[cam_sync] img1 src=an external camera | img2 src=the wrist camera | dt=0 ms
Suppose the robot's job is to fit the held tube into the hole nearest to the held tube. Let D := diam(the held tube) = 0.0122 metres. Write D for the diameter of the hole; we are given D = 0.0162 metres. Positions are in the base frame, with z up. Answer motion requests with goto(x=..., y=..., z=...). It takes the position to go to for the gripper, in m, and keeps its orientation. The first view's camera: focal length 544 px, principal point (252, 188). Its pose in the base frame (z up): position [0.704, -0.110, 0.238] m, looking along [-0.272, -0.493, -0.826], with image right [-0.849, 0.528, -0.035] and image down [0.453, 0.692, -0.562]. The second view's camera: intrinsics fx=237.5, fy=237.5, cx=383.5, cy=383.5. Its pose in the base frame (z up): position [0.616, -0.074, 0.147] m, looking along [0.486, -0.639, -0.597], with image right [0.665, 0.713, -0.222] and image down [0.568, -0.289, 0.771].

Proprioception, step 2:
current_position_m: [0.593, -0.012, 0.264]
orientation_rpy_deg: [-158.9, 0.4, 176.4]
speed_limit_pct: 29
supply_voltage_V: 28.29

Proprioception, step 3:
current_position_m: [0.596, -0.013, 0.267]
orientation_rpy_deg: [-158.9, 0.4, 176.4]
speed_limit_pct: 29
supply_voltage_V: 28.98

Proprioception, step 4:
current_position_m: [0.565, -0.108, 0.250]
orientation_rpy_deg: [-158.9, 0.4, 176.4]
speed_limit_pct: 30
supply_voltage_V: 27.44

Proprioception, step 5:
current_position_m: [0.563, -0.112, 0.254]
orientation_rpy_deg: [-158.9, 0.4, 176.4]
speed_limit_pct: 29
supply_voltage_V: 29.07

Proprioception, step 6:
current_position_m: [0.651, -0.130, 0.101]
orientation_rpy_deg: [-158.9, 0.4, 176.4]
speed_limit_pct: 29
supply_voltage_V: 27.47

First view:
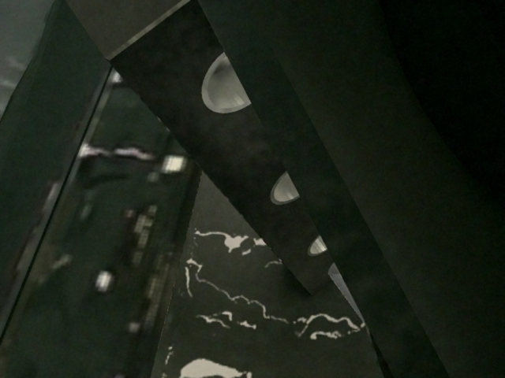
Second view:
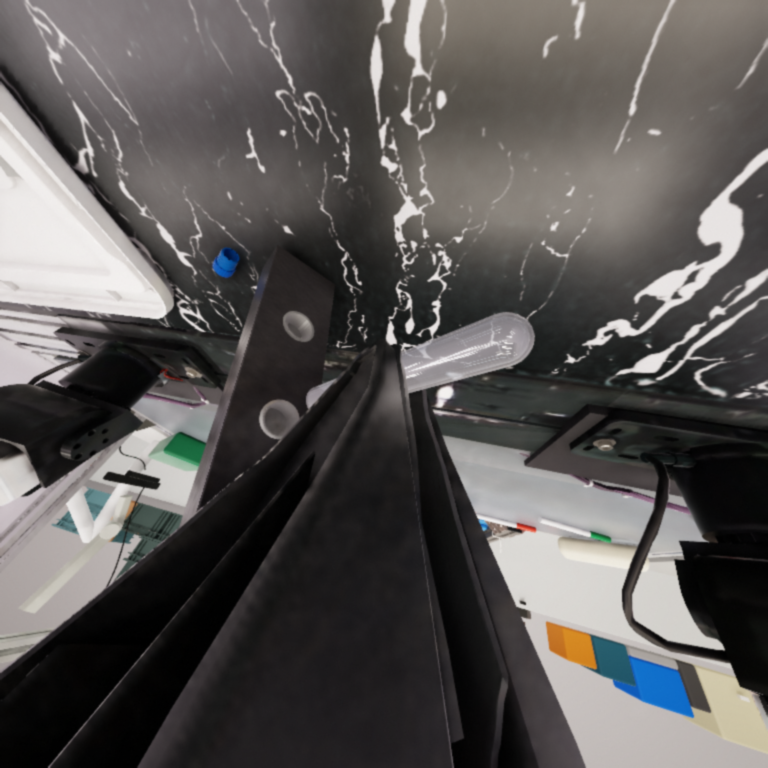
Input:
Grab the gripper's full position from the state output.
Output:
[0.651, -0.130, 0.101]

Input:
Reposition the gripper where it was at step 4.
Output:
goto(x=0.565, y=-0.108, z=0.250)

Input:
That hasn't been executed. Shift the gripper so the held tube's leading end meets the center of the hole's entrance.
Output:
goto(x=0.649, y=-0.158, z=0.104)
